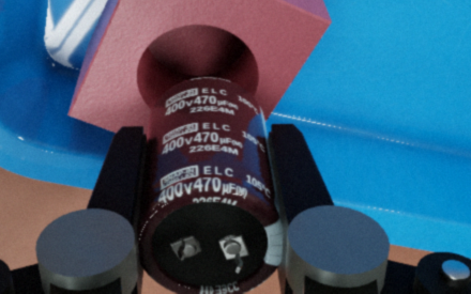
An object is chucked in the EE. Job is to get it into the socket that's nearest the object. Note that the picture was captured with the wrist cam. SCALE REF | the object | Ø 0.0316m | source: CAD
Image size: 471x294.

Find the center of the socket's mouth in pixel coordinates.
(197, 78)
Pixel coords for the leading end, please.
(206, 126)
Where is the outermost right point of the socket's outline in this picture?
(258, 77)
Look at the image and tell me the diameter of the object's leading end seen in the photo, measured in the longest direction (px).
116 px
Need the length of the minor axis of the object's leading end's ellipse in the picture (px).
97 px
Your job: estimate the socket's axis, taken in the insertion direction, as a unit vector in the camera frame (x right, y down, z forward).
[0.01, -0.54, 0.84]
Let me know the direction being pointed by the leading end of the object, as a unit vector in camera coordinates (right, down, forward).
[0.02, -0.48, 0.88]
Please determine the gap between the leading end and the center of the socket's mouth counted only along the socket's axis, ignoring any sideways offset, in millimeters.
3.6 mm
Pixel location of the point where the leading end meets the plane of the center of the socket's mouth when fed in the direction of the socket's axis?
(206, 118)
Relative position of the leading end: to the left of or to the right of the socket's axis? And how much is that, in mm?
right, 2.2 mm
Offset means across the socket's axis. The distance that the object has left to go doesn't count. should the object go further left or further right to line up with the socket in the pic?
further left
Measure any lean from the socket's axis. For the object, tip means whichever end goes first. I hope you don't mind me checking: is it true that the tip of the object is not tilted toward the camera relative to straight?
Yes
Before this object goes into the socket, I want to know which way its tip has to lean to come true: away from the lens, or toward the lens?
Toward the lens
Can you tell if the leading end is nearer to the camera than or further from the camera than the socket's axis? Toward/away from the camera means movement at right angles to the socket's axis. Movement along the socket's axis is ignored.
further
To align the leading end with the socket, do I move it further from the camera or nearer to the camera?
nearer
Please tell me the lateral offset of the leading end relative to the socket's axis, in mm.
13.3 mm
